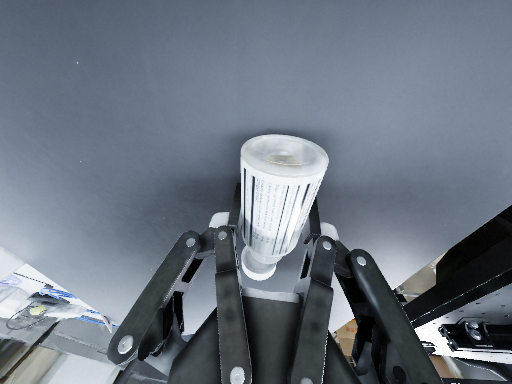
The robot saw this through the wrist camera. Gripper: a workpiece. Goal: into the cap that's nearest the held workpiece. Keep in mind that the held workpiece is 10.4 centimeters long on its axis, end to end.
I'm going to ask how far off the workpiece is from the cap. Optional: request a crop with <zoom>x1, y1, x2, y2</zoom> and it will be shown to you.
<zoom>180, 70, 410, 300</zoom>
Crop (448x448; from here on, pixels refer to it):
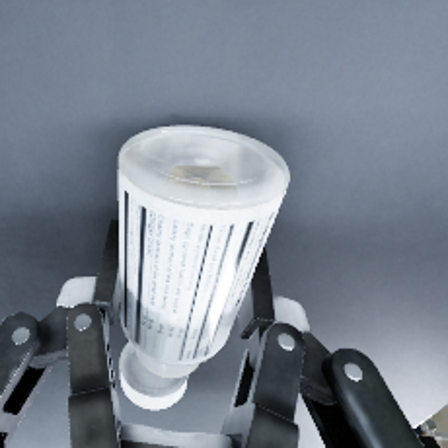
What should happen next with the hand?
Swing the workpiece's back end 4° away from the camera, pivoting on its leading end. Move the workpiece 6.3 mm left and 2.8 mm away from the camera. Then push it straight in.
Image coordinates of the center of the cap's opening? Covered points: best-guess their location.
(154, 361)
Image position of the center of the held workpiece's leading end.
(169, 344)
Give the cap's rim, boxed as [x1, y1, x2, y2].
[124, 335, 185, 392]
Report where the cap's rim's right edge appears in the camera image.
(185, 367)
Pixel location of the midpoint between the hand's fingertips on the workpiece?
(184, 234)
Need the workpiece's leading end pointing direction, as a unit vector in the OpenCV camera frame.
[-0.05, 0.77, 0.63]
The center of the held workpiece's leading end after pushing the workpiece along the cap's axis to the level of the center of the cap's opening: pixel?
(165, 368)
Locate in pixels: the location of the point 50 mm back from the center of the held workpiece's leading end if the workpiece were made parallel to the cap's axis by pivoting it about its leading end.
(180, 272)
